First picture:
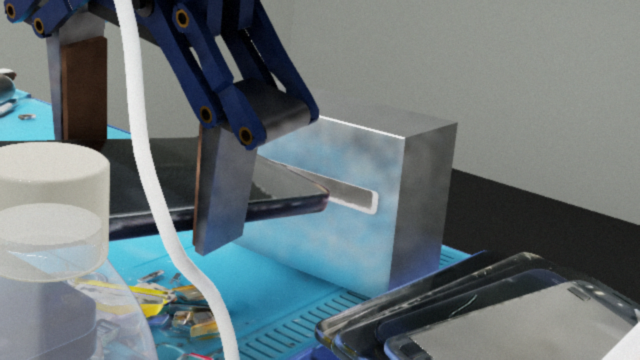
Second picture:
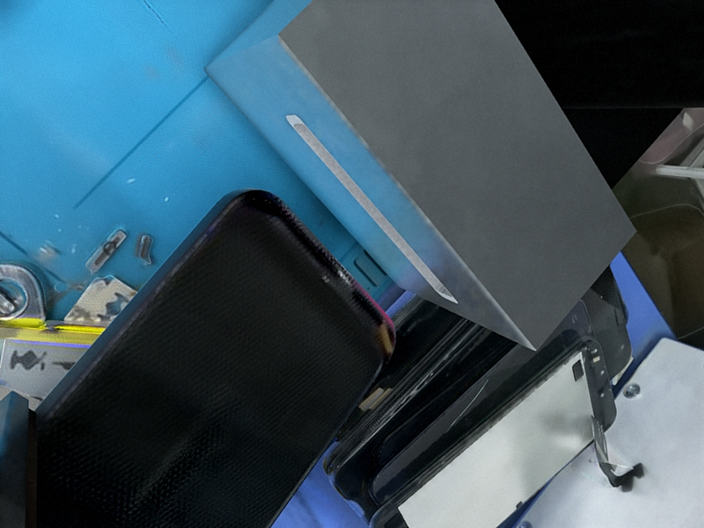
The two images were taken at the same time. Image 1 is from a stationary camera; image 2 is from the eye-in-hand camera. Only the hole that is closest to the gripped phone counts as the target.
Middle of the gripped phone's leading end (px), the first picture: (277, 172)
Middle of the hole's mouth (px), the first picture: (309, 182)
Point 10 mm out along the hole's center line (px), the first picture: (297, 186)
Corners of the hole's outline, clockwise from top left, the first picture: (253, 155), (373, 191), (370, 213), (252, 174)
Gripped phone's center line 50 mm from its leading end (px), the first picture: (207, 177)
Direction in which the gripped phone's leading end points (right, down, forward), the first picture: [0.57, -0.05, 0.82]
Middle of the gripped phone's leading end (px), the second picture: (334, 261)
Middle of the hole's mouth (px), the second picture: (377, 216)
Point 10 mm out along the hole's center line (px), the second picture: (355, 239)
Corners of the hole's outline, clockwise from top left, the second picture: (290, 123), (303, 123), (453, 298), (436, 290)
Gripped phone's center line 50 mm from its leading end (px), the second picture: (223, 402)
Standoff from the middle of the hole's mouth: 20.7 mm
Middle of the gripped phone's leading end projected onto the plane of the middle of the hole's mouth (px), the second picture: (381, 210)
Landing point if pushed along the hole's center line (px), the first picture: (304, 165)

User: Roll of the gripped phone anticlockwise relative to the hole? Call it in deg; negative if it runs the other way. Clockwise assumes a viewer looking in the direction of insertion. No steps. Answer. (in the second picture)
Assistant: -8

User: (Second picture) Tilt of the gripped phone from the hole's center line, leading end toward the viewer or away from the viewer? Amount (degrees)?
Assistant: Away, 8°

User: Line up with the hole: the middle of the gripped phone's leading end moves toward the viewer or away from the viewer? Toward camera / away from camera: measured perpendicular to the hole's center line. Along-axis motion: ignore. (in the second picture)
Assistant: Away

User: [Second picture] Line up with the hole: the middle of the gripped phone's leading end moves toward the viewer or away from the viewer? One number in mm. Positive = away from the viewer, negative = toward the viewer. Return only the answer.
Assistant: 9.3

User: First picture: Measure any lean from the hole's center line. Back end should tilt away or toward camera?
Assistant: away
